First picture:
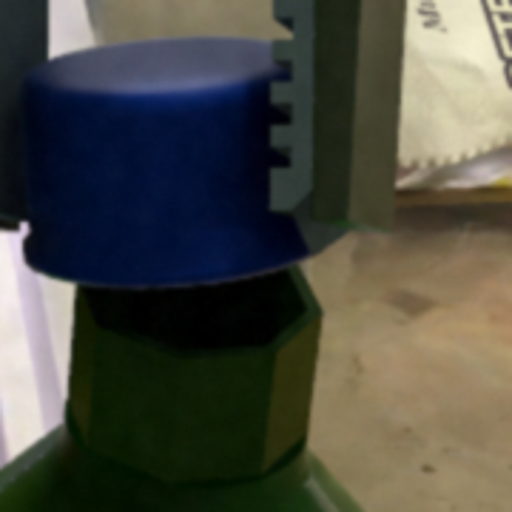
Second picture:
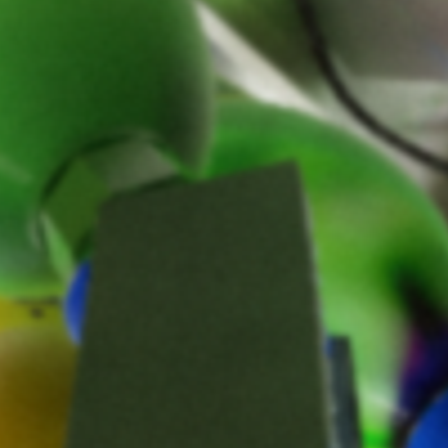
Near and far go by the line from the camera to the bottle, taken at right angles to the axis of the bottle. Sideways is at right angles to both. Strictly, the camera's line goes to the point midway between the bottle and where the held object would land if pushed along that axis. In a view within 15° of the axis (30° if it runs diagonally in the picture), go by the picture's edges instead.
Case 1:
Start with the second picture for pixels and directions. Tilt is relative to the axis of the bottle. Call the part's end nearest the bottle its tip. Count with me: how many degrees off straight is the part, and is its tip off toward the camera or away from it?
10 degrees, toward the camera.
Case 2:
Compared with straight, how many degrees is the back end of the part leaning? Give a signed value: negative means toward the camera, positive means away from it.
+10°
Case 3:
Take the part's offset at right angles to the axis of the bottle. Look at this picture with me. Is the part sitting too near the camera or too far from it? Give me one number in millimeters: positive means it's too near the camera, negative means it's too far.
-2.4 mm
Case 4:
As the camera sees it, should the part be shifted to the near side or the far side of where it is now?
the near side
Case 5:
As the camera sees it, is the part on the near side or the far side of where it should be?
the far side
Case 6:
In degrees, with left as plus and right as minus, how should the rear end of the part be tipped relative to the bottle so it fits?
-14°
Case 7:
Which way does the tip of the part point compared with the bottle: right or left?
Right
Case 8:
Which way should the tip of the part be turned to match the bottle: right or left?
Left
